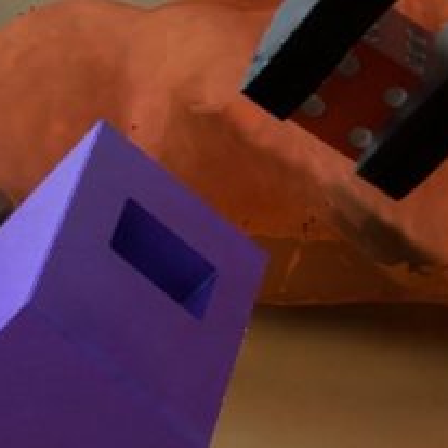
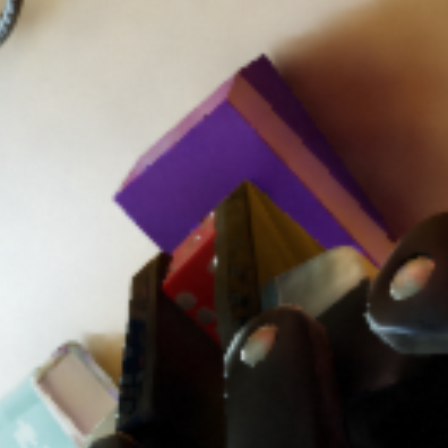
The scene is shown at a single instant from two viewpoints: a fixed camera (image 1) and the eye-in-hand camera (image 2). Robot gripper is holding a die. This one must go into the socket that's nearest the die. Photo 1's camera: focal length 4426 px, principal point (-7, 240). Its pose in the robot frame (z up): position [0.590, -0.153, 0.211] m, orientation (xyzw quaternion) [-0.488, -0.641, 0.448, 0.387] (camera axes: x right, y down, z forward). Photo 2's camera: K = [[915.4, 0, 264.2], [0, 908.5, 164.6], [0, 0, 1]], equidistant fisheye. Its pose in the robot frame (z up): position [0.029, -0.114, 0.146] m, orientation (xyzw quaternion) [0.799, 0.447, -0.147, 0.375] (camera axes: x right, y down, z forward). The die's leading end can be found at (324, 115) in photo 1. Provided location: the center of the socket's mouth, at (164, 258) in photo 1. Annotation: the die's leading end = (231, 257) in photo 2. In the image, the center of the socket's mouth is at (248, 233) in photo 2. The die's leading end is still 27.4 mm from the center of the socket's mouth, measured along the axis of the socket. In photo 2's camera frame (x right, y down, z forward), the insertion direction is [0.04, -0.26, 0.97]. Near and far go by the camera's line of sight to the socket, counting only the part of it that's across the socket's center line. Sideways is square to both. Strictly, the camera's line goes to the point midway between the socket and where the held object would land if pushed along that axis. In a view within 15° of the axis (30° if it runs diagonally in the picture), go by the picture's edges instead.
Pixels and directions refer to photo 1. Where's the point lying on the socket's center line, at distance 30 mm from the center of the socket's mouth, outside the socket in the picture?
(314, 102)
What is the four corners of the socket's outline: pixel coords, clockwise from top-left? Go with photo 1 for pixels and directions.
(128, 195), (219, 269), (201, 323), (108, 246)
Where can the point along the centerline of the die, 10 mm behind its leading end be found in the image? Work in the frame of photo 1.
(371, 59)
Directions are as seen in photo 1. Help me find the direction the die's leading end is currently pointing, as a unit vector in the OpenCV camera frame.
[-0.55, 0.68, 0.48]
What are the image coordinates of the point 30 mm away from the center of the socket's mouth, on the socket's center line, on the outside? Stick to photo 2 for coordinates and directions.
(238, 297)
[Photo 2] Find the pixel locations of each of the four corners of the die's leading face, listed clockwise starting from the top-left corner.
(226, 195), (298, 255), (236, 315), (165, 259)
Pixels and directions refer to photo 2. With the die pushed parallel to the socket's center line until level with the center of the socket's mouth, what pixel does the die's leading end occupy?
(242, 204)
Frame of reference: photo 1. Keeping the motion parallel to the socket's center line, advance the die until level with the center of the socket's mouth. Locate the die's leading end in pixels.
(188, 256)
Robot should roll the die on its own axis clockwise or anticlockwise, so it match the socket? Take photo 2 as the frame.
clockwise
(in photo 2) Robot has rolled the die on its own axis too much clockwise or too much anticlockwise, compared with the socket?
anticlockwise
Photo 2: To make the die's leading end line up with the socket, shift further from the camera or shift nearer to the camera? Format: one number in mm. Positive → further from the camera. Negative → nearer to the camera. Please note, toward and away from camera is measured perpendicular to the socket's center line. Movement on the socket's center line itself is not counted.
+5.4
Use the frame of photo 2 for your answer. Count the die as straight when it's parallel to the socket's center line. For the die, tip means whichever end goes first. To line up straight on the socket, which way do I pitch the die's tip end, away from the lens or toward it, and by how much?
Away from the lens, 3.9°
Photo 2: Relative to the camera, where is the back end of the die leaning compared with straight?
Away from the camera
